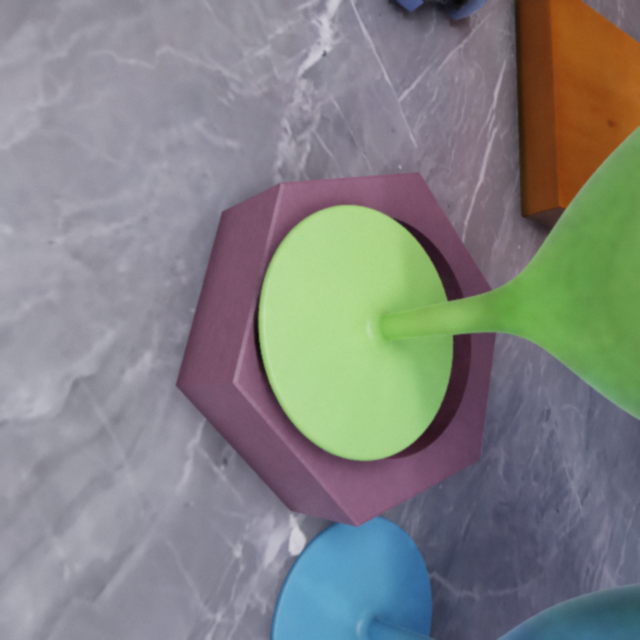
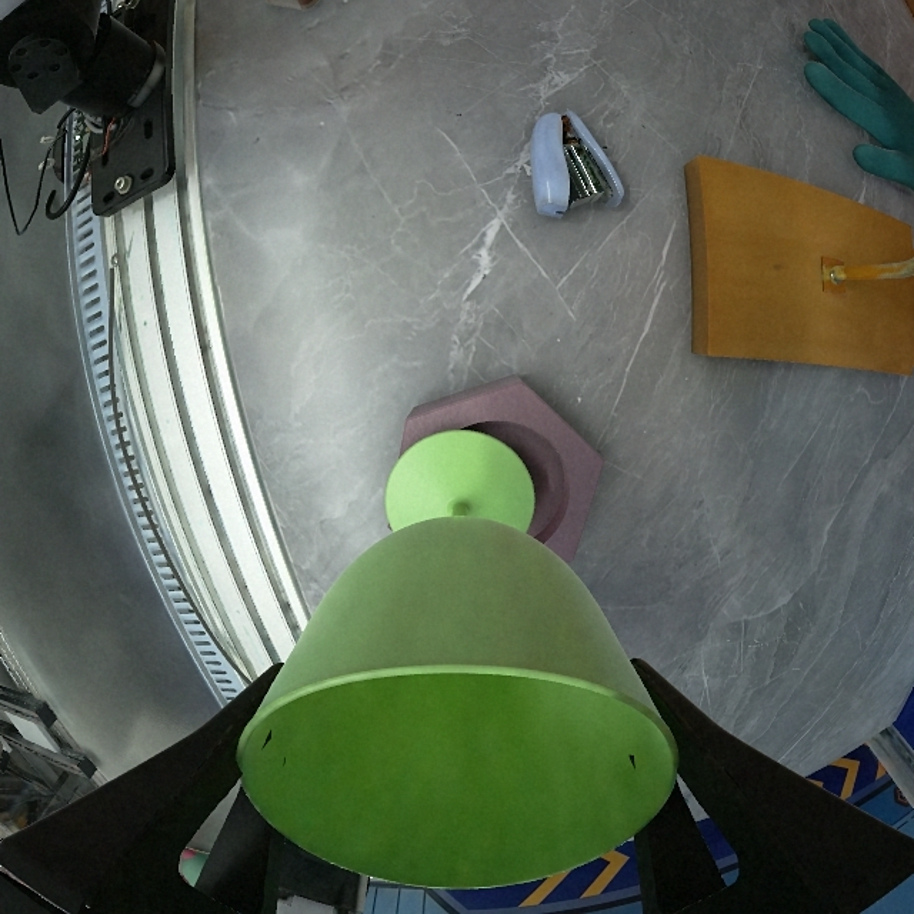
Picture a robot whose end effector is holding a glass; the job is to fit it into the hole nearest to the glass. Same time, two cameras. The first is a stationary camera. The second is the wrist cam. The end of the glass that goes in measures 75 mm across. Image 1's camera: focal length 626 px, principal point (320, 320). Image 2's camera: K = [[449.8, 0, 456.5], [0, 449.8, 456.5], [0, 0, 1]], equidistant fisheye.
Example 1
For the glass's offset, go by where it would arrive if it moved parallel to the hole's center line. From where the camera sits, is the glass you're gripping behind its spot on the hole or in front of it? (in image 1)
In front

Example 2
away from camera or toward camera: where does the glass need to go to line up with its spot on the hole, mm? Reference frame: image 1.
away from camera, 18.0 mm

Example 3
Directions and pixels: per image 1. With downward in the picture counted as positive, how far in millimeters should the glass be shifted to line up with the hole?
+2.4 mm

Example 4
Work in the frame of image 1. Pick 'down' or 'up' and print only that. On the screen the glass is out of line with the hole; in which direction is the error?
up

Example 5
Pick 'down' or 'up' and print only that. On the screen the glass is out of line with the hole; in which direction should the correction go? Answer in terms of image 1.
down
